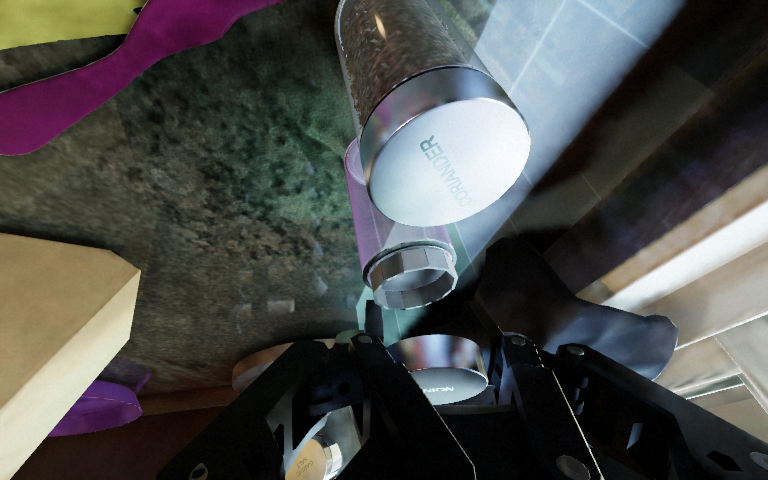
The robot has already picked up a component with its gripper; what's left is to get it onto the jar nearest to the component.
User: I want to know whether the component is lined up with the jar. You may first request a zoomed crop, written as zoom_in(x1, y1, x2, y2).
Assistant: zoom_in(330, 200, 510, 380)
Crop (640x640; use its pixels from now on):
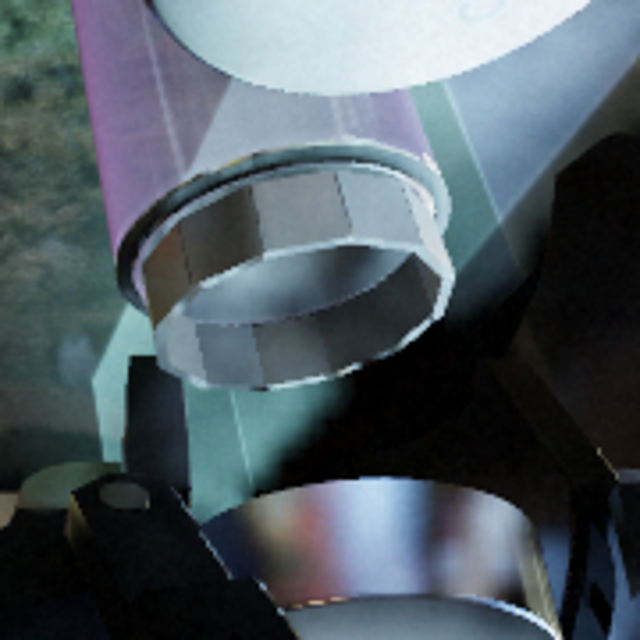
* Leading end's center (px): (353, 562)
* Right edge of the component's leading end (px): (538, 541)
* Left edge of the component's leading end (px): (175, 582)
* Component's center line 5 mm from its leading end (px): (358, 604)
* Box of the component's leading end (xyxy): [172, 477, 537, 630]
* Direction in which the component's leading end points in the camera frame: [-0.03, -0.74, 0.68]
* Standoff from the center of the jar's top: 25.0 mm
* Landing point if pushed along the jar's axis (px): (303, 371)

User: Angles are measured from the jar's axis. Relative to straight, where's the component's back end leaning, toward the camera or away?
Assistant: It's leaning toward the camera.

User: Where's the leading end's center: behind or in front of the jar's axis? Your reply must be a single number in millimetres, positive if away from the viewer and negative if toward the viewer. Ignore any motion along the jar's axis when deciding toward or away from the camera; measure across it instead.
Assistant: 14.3

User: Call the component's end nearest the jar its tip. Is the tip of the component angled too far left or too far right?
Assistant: Too far right

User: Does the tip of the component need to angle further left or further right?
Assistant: Further left
